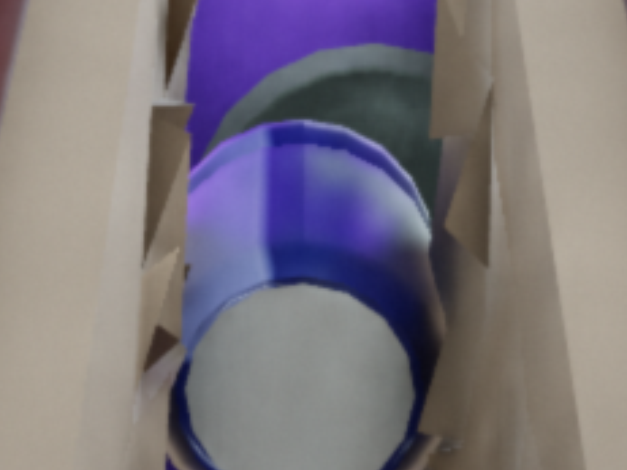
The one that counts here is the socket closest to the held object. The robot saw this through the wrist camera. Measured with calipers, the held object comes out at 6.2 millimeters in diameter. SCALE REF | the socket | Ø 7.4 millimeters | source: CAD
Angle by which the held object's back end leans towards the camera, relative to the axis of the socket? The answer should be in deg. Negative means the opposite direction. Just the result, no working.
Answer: -1
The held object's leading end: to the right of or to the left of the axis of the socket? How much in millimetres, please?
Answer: Left, 1.7 mm
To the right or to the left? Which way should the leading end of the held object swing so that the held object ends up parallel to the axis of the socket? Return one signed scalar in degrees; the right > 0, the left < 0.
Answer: -1
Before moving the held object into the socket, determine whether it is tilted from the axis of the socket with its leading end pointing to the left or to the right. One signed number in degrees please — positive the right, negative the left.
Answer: 1
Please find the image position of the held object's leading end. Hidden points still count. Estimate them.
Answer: [298, 242]
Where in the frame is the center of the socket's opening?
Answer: [369, 218]
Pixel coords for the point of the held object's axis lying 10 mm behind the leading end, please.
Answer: [299, 379]
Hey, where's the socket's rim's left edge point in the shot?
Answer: [213, 233]
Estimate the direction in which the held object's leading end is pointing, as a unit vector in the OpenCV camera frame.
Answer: [0.05, -0.25, 0.97]
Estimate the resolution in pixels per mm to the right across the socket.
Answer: 41.8
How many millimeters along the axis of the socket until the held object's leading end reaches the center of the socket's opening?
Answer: 1.3 mm
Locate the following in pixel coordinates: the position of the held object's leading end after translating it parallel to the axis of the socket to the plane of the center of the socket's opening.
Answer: [297, 228]
